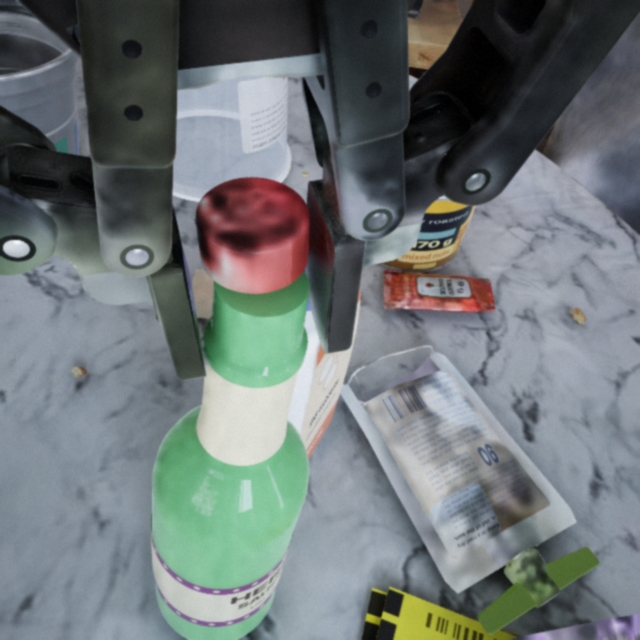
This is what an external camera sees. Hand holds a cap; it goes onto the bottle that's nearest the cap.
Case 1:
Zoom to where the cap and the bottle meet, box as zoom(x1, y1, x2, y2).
zoom(150, 160, 350, 360)
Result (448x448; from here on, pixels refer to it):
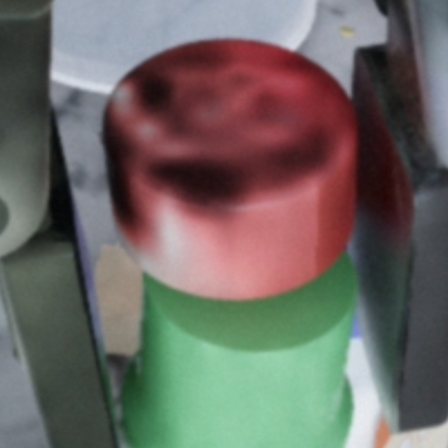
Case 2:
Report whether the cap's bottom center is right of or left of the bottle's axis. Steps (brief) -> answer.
Bottom at [234, 211], bottle at [251, 272]
Gap along the axis ≈ 1.1 mm
Pushed straight on, it lands at [233, 219]
Its miss has a component of 21.7 px left
Scale that way ≈ 10.0 px/mm
Offset = 21.7 / 10.0 = 2.2 mm
Answer: left
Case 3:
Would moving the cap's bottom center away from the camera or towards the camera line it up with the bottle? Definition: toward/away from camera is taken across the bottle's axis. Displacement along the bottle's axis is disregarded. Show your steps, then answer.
Bottom at [234, 211], bottle at [251, 272]
Gap along the axis ≈ 1.1 mm
Pushed straight on, it lands at [233, 219]
Its miss has a component of 52.1 px away from the camera
Scale that way ≈ 6.86 px/mm
Offset = 52.1 / 6.86 = 7.6 mm
Answer: towards
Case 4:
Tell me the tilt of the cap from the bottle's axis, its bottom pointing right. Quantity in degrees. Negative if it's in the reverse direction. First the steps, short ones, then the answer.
Bottom at [234, 211]
10 mm back along its center line: [233, 137]
If it were straight, that would be at [239, 134]
The difference has a component of 6.5 px left
At about 10.43 px/mm, that's 6.5 / 10.43 = 0.6 mm
Its tail end leans asin(0.6 / 10) = 3° that way, so its bottom points right
Answer: 3
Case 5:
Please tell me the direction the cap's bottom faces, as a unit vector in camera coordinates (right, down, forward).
[-0.07, 0.64, 0.77]
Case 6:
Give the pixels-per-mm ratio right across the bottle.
10.2
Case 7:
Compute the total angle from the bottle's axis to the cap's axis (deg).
4
